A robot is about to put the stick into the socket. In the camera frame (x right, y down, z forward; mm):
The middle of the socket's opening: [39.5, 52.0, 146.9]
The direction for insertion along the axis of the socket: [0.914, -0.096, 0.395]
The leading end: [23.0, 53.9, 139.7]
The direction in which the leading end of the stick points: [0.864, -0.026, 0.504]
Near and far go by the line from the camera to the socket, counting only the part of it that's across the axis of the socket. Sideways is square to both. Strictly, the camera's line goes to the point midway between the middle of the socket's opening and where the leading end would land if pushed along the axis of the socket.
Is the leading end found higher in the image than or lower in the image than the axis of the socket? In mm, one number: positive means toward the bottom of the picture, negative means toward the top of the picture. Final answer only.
0
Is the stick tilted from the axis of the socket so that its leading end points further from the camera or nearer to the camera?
further
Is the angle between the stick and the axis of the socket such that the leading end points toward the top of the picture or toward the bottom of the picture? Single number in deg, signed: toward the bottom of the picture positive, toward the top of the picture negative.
0.4
